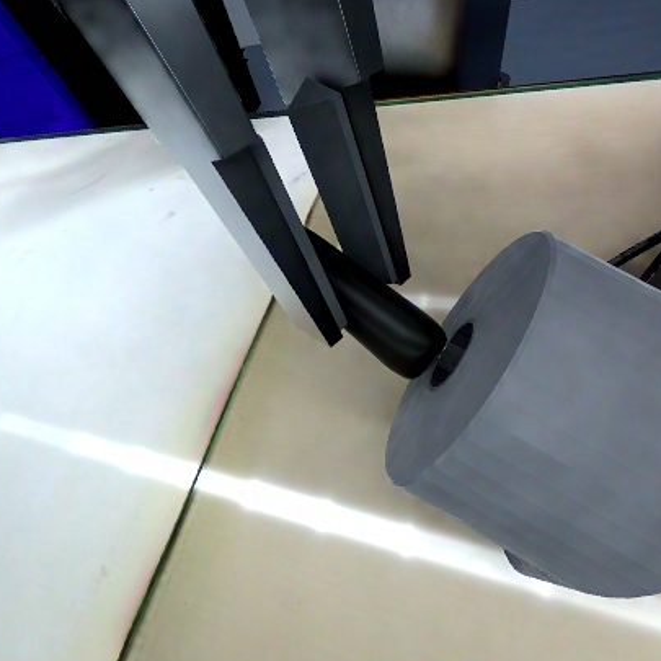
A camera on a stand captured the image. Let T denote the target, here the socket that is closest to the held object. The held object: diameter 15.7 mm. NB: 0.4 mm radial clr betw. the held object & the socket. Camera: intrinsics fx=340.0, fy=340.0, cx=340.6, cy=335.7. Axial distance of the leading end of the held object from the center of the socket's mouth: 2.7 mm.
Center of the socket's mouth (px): (451, 354)
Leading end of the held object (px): (431, 361)
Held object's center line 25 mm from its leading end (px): (353, 297)
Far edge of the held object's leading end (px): (434, 364)
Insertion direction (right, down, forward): [0.87, 0.49, -0.05]
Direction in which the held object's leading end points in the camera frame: [0.70, 0.62, -0.36]
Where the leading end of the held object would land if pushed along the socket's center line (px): (442, 367)
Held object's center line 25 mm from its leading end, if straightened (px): (336, 308)

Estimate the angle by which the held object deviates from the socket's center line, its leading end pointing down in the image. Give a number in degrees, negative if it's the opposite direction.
+9.7

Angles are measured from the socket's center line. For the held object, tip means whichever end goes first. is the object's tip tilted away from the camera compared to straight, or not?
no

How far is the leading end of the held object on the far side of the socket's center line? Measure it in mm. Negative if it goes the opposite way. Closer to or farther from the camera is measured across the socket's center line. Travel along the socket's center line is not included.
+0.9
